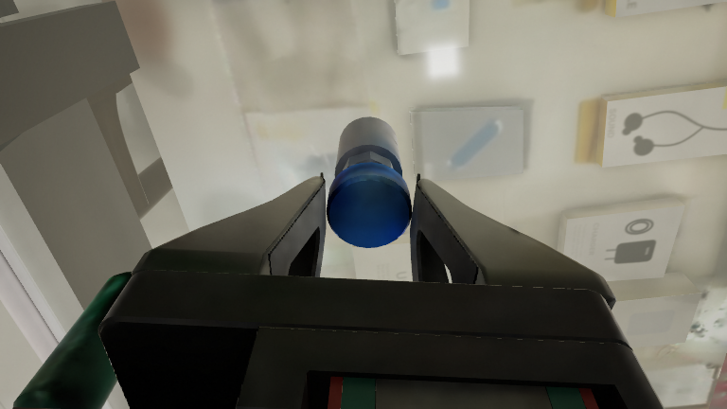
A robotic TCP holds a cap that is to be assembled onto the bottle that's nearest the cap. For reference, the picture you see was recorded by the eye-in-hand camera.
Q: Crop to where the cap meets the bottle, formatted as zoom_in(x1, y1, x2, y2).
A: zoom_in(290, 110, 450, 270)
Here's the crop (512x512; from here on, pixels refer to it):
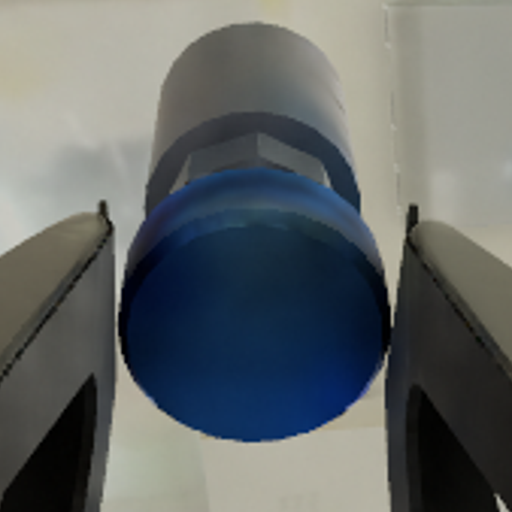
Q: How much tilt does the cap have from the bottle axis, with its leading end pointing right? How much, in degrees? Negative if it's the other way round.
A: 0
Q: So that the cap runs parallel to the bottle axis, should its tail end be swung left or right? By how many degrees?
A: 0°
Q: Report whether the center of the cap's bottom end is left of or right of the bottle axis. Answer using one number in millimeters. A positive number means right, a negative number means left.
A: 0.1
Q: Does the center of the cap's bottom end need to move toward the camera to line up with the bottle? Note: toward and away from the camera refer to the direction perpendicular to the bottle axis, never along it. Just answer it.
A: no
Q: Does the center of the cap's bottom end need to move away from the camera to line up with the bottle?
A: yes
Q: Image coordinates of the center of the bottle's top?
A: [252, 242]
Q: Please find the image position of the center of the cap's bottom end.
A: [253, 286]
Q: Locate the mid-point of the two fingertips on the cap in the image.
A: [253, 274]
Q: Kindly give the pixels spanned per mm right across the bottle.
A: 9.0
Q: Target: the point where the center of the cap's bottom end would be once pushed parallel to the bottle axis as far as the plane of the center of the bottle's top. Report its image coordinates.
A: [253, 209]
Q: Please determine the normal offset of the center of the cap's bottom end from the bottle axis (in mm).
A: 4.0 mm
